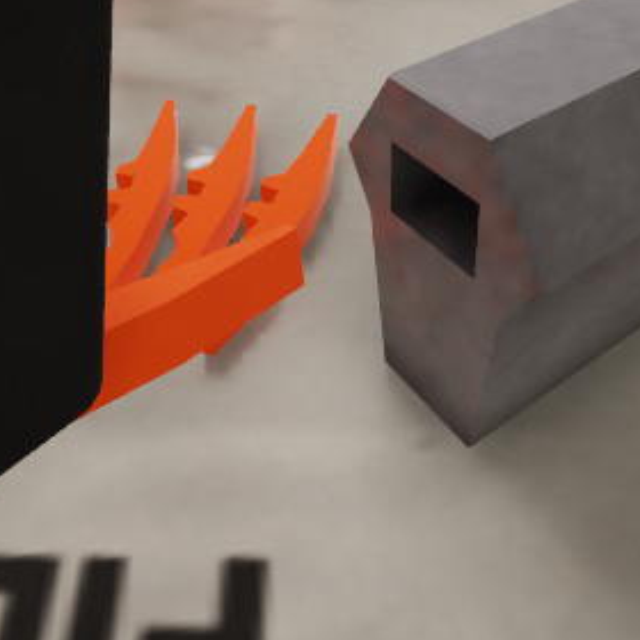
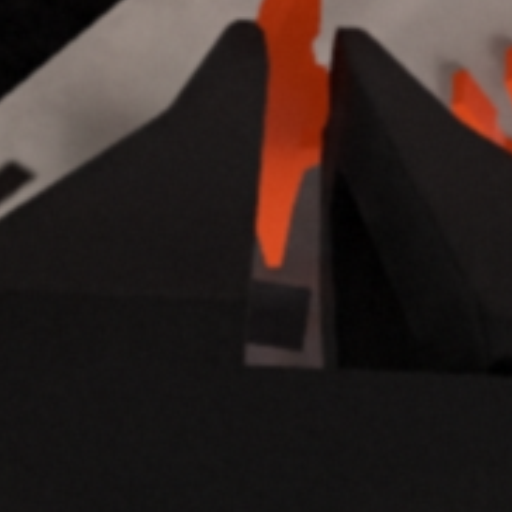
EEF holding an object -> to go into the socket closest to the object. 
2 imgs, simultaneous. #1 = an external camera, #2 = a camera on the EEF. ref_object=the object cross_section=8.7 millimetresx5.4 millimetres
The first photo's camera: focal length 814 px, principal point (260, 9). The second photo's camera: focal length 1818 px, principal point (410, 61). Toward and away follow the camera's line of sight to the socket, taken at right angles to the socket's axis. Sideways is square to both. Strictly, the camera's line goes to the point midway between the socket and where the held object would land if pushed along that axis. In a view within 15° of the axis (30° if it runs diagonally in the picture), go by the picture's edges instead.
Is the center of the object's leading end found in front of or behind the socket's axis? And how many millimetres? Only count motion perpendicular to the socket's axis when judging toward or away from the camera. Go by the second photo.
in front, 2.0 mm
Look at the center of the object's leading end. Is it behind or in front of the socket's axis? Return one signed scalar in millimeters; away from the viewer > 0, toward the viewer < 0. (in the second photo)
-2.0
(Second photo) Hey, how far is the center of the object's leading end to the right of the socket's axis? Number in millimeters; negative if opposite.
0.3
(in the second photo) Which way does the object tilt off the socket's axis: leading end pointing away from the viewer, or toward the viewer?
away
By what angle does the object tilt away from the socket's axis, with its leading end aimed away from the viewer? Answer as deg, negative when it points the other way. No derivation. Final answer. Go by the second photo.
4
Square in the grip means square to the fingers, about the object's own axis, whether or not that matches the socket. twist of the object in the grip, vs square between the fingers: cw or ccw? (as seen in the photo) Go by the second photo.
ccw
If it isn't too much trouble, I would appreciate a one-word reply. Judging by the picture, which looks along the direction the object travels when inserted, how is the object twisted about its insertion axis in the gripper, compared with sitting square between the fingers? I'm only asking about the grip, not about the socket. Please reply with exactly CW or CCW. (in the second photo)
CCW
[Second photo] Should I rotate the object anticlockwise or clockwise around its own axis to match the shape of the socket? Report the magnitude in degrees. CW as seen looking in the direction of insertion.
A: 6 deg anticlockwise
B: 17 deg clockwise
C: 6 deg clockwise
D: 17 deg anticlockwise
B
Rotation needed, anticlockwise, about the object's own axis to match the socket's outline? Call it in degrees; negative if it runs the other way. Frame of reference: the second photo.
-17
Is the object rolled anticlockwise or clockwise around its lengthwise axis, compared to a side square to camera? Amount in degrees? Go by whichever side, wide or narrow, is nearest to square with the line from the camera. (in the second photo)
anticlockwise, 16 deg
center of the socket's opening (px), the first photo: (431, 208)
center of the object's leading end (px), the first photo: (297, 254)
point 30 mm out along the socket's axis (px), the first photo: (156, 345)
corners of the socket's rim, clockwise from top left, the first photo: (391, 141), (479, 204), (474, 279), (390, 211)
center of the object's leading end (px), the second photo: (268, 245)
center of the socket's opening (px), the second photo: (255, 311)
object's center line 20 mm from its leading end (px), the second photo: (285, 138)
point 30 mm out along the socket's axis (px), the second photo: (281, 148)
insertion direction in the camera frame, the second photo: [-0.15, 0.67, 0.73]
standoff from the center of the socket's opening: 15.7 mm
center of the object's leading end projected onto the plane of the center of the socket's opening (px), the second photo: (255, 326)
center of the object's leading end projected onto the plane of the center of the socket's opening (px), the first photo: (429, 189)
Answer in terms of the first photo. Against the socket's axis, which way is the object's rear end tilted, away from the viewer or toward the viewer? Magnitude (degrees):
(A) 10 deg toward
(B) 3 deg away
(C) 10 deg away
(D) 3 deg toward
D
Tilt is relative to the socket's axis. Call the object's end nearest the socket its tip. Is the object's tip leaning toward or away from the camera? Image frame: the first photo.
It's leaning away from the camera.
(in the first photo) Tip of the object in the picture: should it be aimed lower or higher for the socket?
higher
